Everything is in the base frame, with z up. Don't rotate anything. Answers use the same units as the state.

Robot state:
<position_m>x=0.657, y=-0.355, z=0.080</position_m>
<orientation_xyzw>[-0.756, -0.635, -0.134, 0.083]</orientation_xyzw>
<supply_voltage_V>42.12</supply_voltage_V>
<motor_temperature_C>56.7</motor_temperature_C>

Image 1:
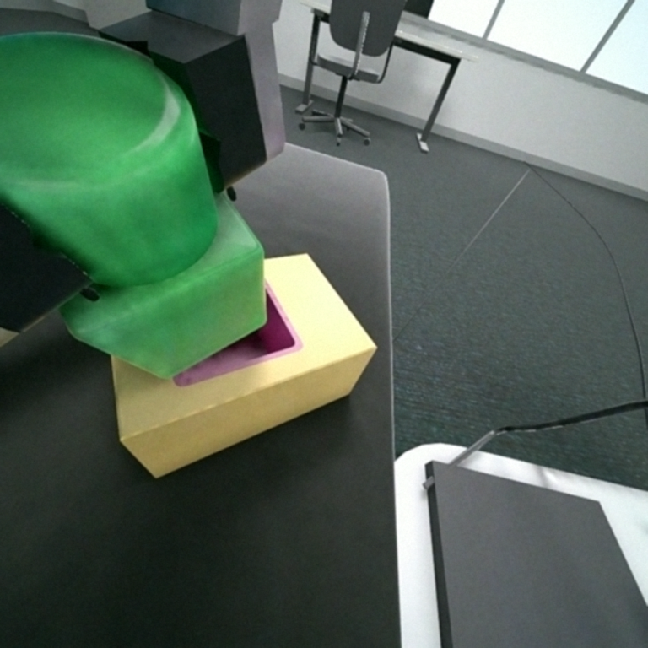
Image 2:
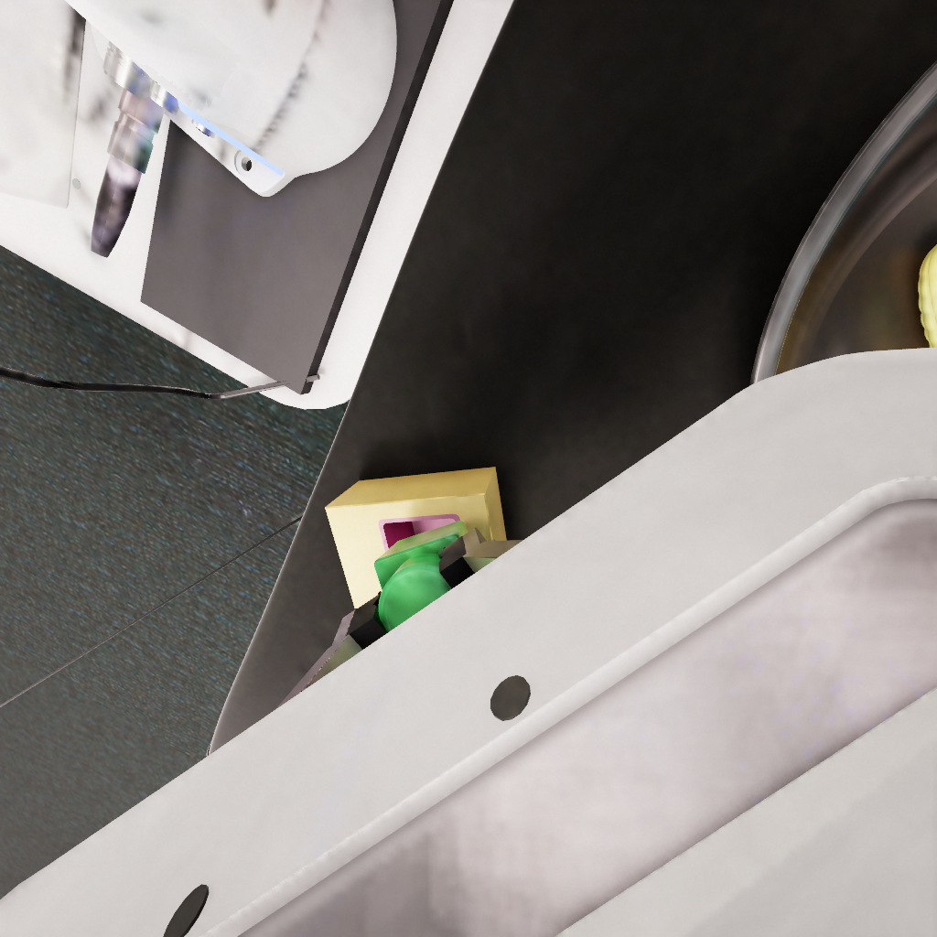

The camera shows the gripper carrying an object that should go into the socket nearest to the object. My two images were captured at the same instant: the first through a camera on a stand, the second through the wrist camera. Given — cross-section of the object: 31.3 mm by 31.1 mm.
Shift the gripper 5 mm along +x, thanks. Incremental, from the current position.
x=0.005, y=0.000, z=0.000

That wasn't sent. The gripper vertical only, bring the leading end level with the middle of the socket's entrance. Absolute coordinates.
x=0.657, y=-0.355, z=0.071
